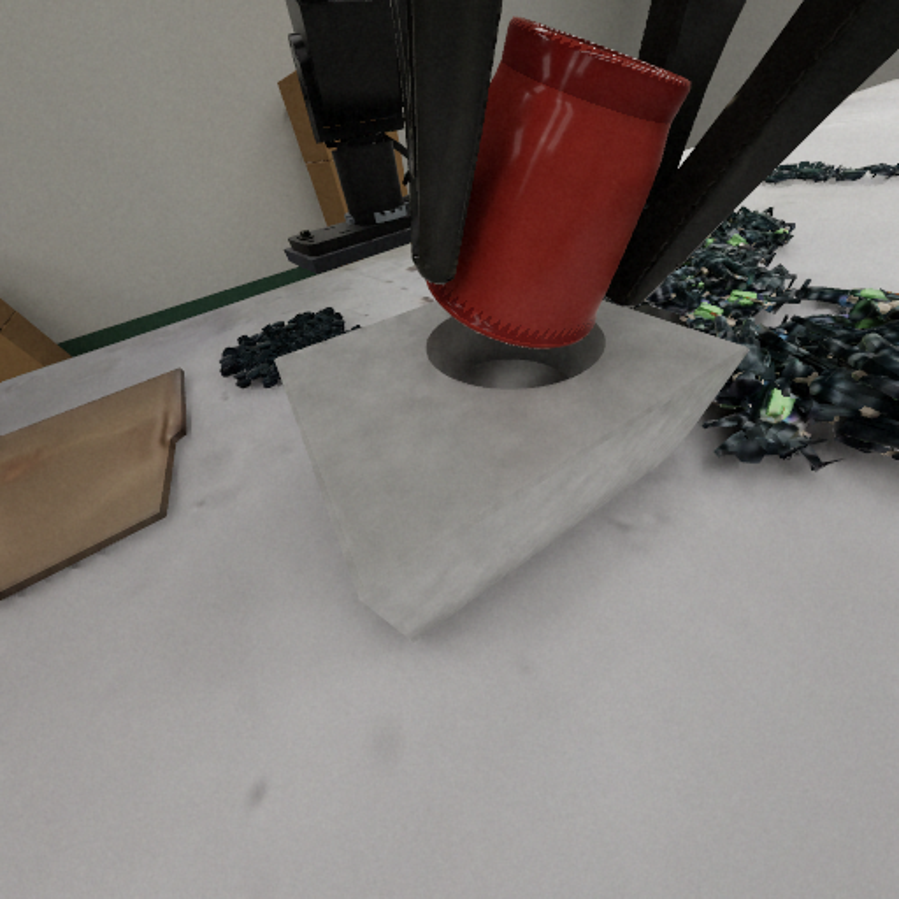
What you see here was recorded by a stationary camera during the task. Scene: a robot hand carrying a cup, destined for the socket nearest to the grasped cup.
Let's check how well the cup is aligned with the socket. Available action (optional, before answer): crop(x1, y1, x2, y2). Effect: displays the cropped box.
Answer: crop(190, 0, 690, 500)
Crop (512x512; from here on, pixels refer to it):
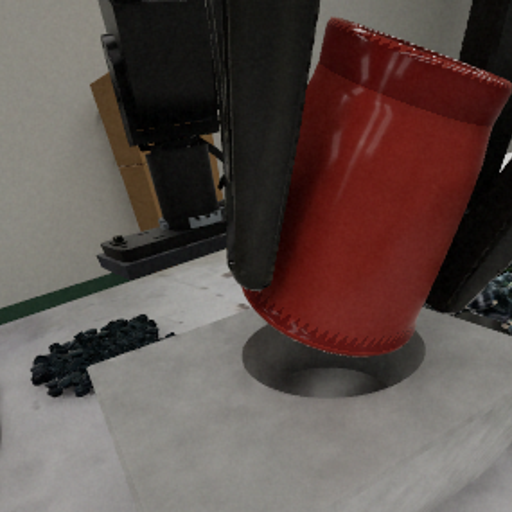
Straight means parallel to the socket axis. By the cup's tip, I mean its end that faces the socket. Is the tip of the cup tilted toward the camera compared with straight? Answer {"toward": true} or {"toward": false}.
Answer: {"toward": false}
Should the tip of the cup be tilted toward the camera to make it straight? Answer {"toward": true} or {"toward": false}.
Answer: {"toward": true}
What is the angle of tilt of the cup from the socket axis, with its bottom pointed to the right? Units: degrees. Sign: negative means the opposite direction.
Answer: -19
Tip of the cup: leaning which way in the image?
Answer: Left
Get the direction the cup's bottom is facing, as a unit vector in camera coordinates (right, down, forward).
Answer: [-0.19, 0.51, 0.84]
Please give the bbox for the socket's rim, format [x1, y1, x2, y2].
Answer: [241, 308, 424, 398]
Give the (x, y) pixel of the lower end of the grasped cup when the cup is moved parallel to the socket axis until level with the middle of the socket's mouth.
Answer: (326, 343)
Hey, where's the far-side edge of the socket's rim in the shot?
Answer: (330, 308)
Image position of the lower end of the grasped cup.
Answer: (328, 296)
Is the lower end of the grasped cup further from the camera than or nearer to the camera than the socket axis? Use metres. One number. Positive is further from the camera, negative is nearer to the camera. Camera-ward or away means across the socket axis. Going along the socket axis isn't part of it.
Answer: 0.0007
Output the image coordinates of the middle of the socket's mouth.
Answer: (328, 344)
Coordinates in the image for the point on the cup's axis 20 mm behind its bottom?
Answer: (375, 174)
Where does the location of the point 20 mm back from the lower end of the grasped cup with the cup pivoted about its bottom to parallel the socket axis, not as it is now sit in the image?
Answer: (334, 167)
